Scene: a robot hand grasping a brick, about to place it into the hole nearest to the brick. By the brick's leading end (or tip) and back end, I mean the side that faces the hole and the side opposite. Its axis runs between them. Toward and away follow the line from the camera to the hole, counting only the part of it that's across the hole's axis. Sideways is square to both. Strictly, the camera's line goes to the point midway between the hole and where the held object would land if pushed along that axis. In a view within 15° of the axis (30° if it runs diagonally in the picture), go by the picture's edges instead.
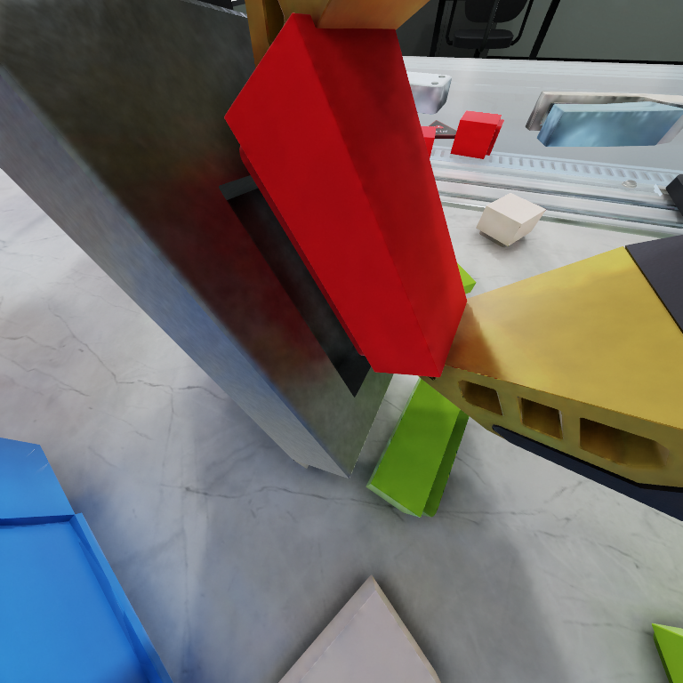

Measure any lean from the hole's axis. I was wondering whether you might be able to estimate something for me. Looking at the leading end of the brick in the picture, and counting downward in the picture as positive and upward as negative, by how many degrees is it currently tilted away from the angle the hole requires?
-2°

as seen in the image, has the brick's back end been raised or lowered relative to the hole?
it's been lowered.

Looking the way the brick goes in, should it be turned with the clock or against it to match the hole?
With it

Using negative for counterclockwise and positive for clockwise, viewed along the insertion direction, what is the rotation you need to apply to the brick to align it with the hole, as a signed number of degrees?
+2°

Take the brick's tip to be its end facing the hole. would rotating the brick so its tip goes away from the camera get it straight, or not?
no

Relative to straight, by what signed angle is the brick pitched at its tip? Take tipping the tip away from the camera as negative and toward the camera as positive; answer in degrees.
-5°

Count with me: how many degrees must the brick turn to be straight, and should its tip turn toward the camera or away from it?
5 degrees, toward the camera.

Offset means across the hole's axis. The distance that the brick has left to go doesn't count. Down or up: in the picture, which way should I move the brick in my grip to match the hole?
down

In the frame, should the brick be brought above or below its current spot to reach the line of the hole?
Below
